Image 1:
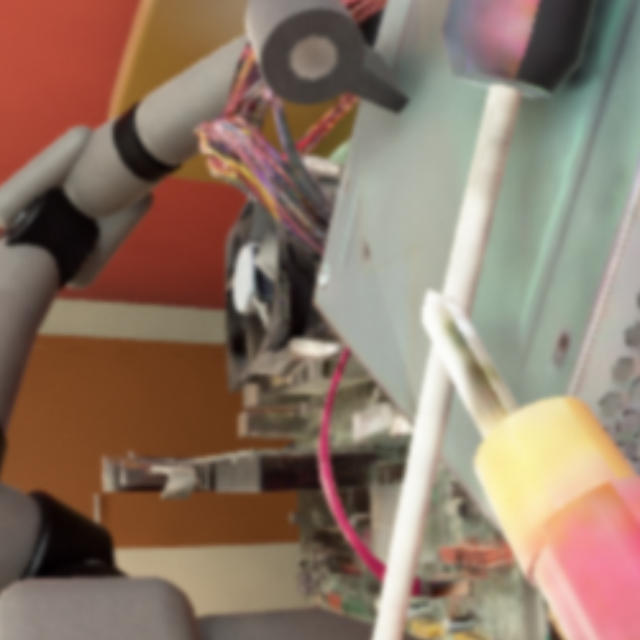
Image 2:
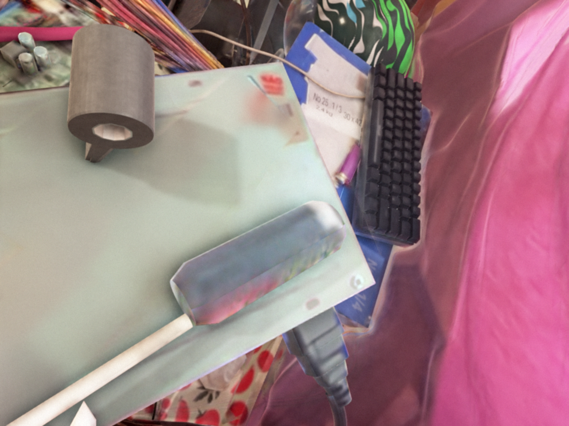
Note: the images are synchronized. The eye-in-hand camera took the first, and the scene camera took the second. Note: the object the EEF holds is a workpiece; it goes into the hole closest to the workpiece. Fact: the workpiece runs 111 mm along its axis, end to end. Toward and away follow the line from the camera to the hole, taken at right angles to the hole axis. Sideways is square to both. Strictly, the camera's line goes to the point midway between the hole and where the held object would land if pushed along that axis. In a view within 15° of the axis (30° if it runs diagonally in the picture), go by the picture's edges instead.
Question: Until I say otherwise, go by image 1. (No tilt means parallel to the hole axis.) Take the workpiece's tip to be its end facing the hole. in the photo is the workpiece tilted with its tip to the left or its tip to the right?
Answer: left

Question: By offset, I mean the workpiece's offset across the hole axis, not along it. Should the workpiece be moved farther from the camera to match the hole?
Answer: No

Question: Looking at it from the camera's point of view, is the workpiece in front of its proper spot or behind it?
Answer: behind
